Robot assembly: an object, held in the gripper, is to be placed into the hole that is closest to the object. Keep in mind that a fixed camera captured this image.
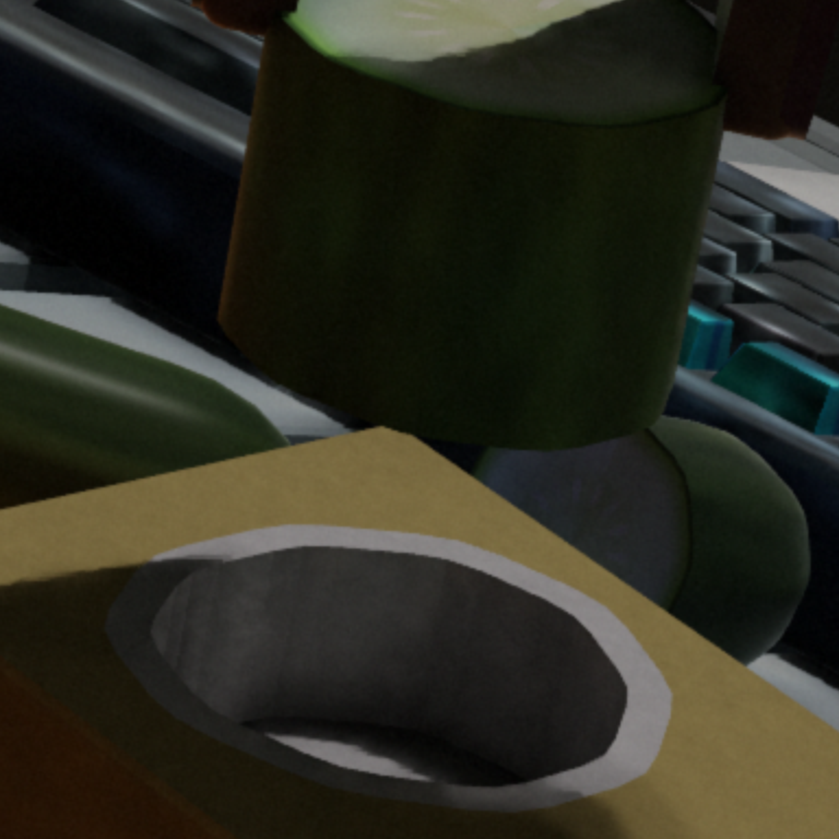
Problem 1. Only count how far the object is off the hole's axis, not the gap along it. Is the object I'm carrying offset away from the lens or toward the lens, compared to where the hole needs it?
It's offset away from the lens.
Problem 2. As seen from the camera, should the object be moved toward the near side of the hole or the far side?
near
